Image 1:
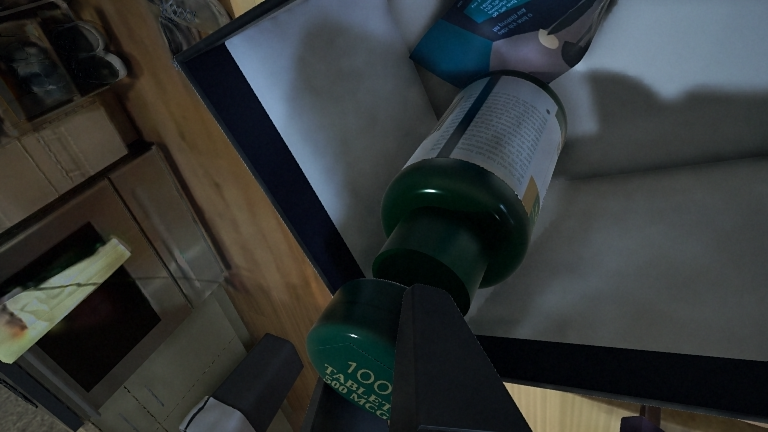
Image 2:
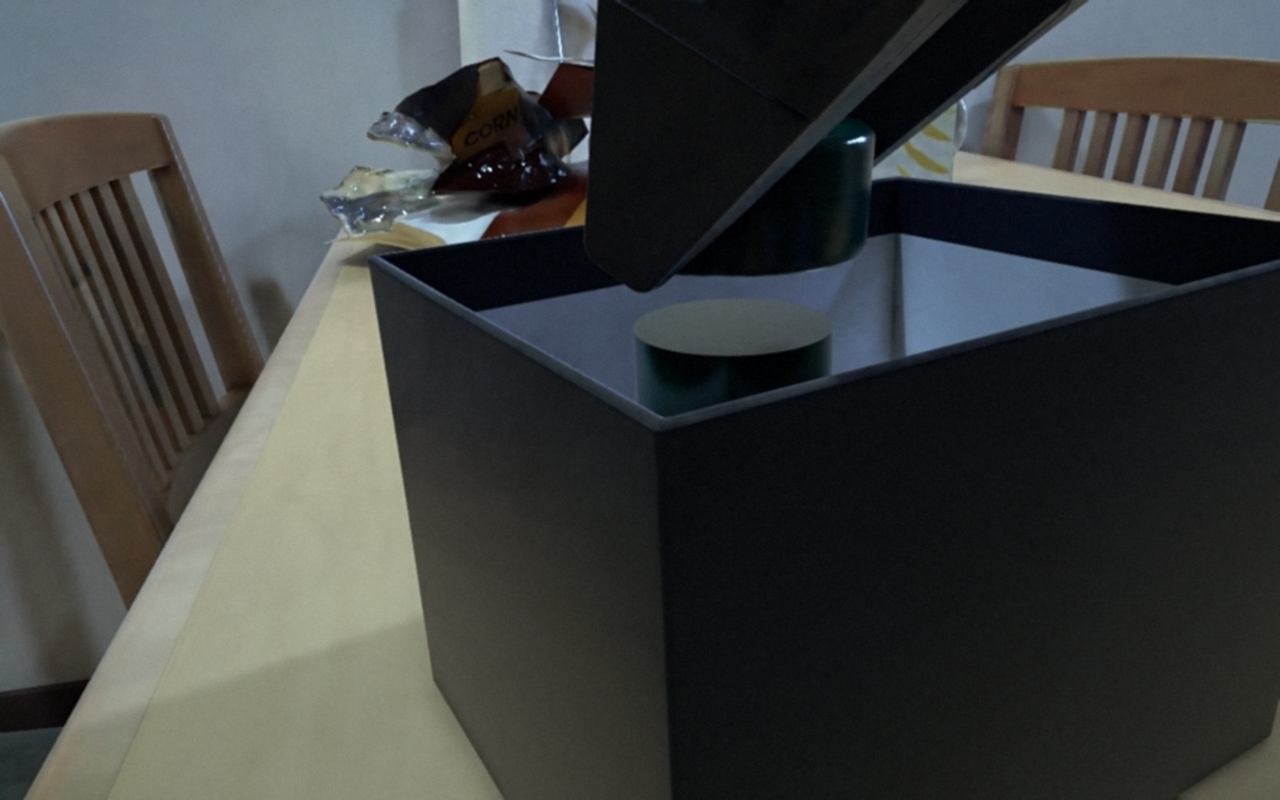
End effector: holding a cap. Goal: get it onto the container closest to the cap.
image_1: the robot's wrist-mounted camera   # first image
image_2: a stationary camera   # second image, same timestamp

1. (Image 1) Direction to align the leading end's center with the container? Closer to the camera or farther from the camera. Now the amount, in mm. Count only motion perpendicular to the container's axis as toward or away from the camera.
closer, 3.7 mm
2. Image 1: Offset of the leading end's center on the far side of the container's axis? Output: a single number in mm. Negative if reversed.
3.7
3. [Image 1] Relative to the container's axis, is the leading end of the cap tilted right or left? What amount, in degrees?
left, 1 degree
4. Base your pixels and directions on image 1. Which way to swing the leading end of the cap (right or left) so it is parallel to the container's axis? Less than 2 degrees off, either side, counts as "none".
none
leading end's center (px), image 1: (397, 327)
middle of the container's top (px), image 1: (419, 288)
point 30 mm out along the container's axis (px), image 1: (372, 374)
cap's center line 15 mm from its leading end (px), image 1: (374, 373)
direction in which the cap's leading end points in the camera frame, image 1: [0.42, -0.61, 0.67]
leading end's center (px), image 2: (728, 248)
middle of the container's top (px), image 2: (732, 324)
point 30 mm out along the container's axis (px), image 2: (730, 123)
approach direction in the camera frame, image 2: [0.04, 0.93, 0.35]
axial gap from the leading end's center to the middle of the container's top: 12.7 mm
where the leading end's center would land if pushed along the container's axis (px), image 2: (729, 331)
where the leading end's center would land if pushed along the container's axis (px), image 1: (415, 294)
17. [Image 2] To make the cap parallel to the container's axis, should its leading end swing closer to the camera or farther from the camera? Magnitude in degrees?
farther, 1 degree
